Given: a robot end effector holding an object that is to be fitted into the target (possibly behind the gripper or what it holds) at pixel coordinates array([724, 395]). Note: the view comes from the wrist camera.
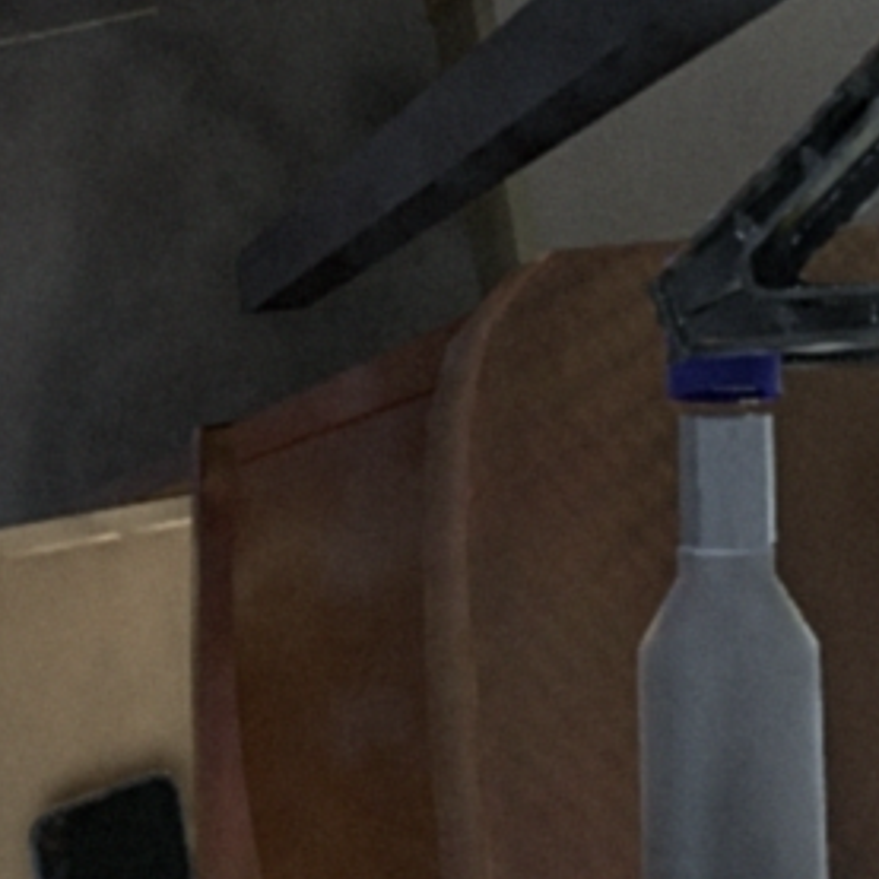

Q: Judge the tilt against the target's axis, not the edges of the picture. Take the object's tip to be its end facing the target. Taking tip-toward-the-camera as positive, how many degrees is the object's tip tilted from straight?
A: 9 degrees

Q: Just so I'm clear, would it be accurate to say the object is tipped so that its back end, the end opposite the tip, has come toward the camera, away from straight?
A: No
